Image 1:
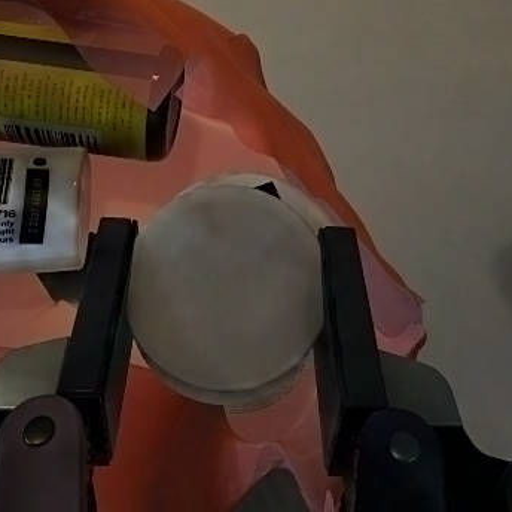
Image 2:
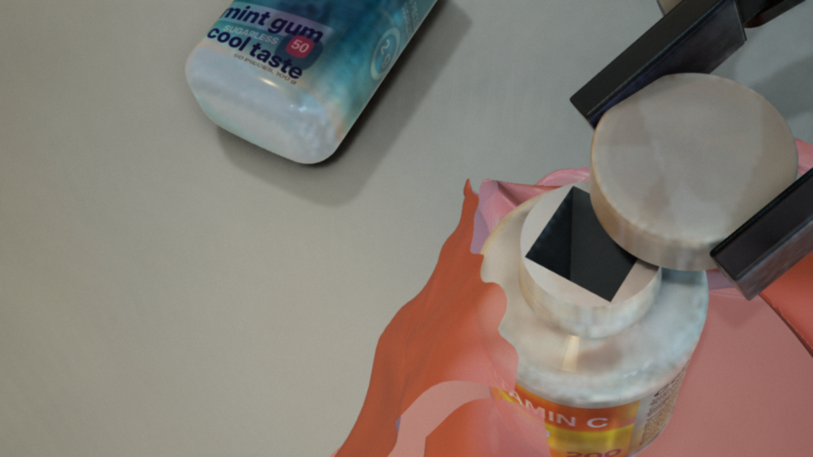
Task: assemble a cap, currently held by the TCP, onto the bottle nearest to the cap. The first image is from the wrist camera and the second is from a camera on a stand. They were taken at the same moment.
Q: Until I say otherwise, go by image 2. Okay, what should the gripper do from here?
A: Move the cap 17.5 mm to the left and 10.0 mm nearer to the camera. Then slide it straight on.
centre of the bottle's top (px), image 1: (250,232)
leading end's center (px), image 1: (225,298)
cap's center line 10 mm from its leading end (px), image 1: (227,282)
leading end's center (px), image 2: (685,185)
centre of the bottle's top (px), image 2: (591,242)
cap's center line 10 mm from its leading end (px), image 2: (691,160)
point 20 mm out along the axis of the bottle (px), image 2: (594,195)
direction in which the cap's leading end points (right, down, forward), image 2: [0.15, 0.46, 0.87]
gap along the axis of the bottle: 12.2 mm
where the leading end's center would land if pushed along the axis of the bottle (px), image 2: (678,214)
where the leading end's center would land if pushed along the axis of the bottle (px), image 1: (224,314)

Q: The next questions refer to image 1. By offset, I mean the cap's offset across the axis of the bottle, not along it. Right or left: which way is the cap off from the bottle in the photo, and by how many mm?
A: Left, 3.3 mm

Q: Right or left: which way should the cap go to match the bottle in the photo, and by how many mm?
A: Right, 3.3 mm
